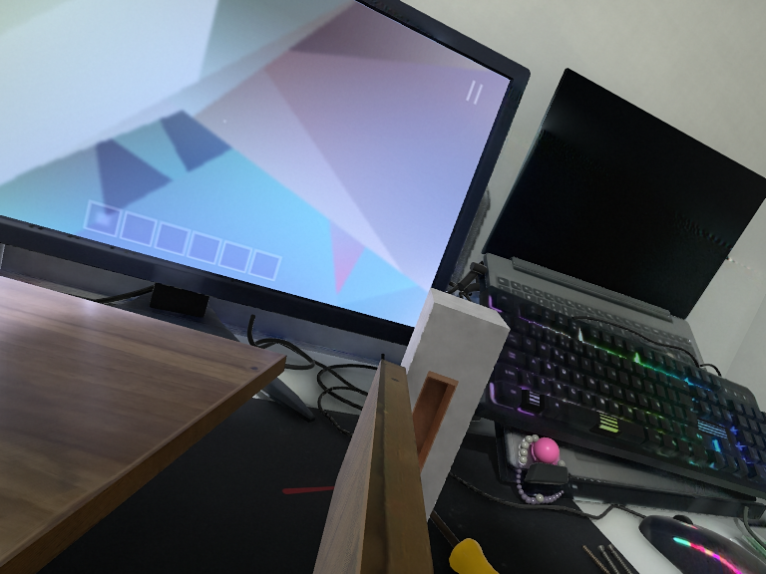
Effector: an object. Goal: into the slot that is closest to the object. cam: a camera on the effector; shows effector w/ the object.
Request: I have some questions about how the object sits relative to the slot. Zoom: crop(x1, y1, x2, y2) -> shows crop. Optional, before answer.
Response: crop(240, 180, 620, 560)
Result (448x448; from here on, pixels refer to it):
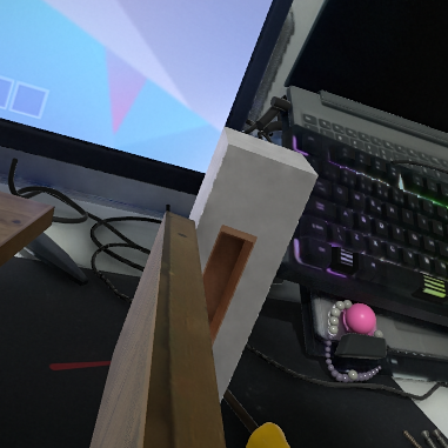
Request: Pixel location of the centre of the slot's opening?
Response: (210, 303)
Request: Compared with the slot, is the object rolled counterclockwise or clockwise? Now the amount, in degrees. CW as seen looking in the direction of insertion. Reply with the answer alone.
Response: 0 deg
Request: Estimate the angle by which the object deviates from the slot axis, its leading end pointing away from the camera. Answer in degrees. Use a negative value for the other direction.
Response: +8
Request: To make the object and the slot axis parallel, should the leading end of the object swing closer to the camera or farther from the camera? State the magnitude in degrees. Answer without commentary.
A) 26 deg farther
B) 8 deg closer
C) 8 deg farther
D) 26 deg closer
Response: B
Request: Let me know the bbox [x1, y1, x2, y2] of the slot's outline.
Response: [169, 231, 253, 371]
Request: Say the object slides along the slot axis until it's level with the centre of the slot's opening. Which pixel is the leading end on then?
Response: (156, 273)
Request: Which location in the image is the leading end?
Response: (153, 287)
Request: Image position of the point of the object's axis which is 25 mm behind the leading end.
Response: (150, 311)
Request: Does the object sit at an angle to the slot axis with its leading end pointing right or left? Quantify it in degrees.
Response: 2 deg left
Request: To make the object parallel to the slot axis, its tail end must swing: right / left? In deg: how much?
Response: 2 deg left
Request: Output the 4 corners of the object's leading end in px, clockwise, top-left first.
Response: (166, 210), (195, 220), (141, 363), (113, 353)
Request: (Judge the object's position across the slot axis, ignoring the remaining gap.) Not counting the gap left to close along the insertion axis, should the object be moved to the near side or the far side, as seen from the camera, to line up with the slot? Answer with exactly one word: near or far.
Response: far
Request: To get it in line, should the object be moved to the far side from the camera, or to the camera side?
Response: To the far side from the camera, 13 mm.
